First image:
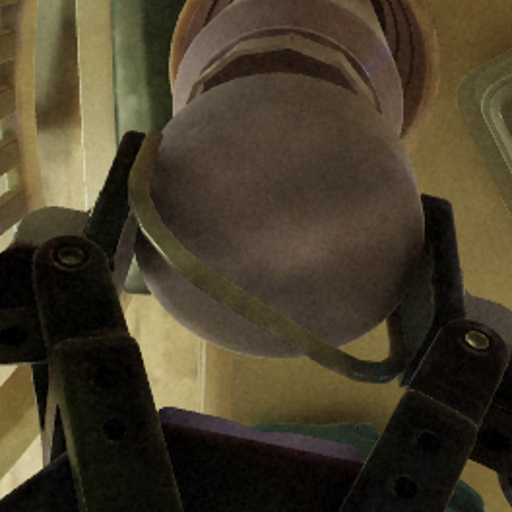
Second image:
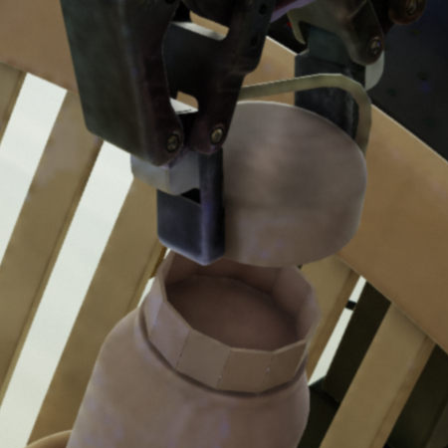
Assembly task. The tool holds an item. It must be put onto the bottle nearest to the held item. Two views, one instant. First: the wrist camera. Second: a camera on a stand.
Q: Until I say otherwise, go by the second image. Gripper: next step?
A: Tilt the item's tail end 9.8 deg to the right, pivoting on its leading end. Move the item 3.2 mm to the right and 1.8 mm further from the camera. Then push it straight on.
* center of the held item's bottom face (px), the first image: (279, 201)
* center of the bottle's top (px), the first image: (277, 146)
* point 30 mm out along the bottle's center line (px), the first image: (269, 180)
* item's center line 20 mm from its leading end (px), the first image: (275, 249)
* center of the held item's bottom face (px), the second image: (262, 205)
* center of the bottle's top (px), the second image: (240, 292)
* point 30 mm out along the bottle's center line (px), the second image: (267, 222)
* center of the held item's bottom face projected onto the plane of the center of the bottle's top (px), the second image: (229, 292)
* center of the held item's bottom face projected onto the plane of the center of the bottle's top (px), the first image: (287, 156)
